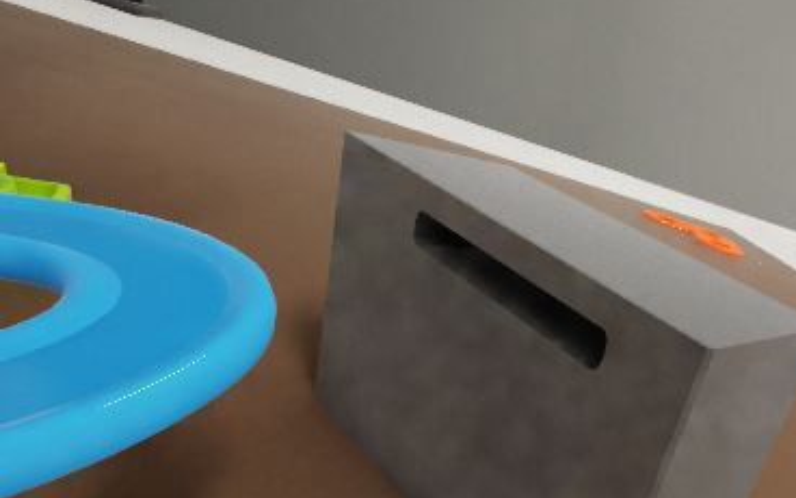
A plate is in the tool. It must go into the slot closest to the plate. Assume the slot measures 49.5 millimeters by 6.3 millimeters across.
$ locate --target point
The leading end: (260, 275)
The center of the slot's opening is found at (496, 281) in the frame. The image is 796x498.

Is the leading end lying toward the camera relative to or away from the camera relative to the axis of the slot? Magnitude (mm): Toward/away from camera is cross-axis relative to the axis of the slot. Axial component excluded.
0 mm
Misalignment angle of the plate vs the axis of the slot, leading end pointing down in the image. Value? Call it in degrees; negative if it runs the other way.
-7
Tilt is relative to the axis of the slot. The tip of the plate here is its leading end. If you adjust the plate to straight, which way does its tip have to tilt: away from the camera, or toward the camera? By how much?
Away from the camera, 2 degrees
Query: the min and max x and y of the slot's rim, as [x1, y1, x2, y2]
[411, 207, 611, 375]
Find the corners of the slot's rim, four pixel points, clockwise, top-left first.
(417, 207), (611, 333), (597, 375), (411, 241)
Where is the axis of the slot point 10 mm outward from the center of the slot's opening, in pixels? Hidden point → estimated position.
(435, 280)
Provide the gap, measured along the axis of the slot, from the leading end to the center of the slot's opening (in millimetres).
30 mm
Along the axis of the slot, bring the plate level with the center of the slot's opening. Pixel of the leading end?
(495, 278)
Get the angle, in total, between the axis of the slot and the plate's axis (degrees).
7 degrees
